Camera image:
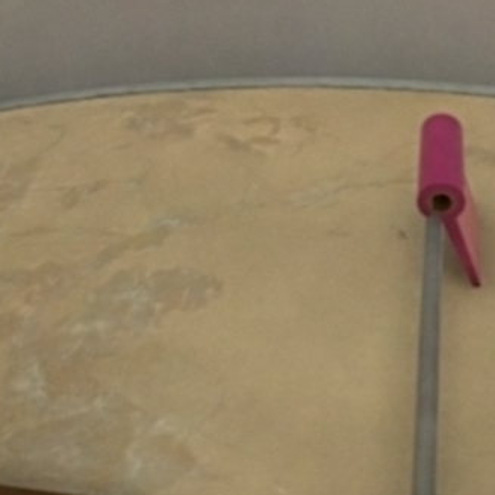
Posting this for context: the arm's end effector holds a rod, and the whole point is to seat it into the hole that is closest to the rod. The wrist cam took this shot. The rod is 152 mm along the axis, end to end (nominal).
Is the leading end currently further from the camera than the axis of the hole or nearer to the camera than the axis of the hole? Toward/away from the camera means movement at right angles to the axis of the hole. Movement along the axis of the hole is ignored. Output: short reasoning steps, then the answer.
Leading end at (434, 214), hole at (441, 202)
Gap along the axis ≈ 1.4 mm
Pushed straight in, it lands at (434, 211)
Its miss has a component of 9.0 px further from the camera
Scale that way ≈ 2.25 px/mm
Offset = 9.0 / 2.25 = 4.0 mm
Final answer: Further

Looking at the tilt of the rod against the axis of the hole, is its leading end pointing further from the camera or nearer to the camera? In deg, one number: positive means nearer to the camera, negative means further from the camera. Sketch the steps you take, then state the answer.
If it were straight, the rod would be seen about 37° from end-on
It's seen about 37° from end-on
Its tail end leans 37 - 37 = 0°
Final answer: 0

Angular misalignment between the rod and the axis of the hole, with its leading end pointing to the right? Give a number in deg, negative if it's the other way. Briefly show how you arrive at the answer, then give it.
Leading end at (434, 214)
50 mm back along its center line: (430, 314)
If it were straight, that would be at (432, 314)
The difference has a component of 1.7 px to the left
At about 3.35 px/mm, that's 1.7 / 3.35 = 0.5 mm
Its tail end leans asin(0.5 / 50) = 1° that way, so its leading end points to the right
Final answer: 1
